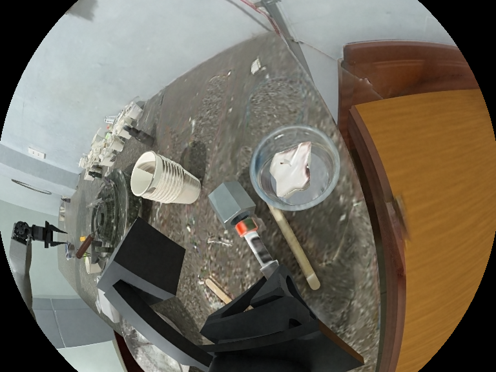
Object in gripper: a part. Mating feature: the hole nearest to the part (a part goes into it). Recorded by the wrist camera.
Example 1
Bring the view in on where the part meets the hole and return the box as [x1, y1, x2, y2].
[200, 170, 310, 280]
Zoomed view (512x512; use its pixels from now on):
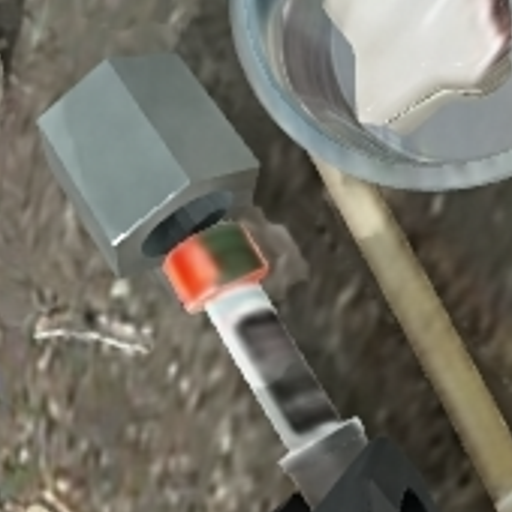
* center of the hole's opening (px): [188, 224]
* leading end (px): [200, 241]
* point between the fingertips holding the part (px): [356, 484]
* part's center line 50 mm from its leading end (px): [317, 438]
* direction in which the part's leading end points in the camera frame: [-0.49, -0.78, 0.39]
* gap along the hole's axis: 2.1 mm
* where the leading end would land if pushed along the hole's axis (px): [195, 234]
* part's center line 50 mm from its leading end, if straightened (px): [333, 429]
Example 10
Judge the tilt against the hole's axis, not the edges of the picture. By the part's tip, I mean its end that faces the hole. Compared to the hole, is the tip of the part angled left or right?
Right.
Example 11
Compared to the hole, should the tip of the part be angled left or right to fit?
Left.
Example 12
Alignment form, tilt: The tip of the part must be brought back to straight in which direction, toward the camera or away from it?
The tip must be brought back 5° away from the camera.
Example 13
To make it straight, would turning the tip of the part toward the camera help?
No
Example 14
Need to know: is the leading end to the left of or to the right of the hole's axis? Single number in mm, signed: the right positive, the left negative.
0.2
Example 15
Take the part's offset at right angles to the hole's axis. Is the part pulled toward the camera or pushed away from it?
pushed
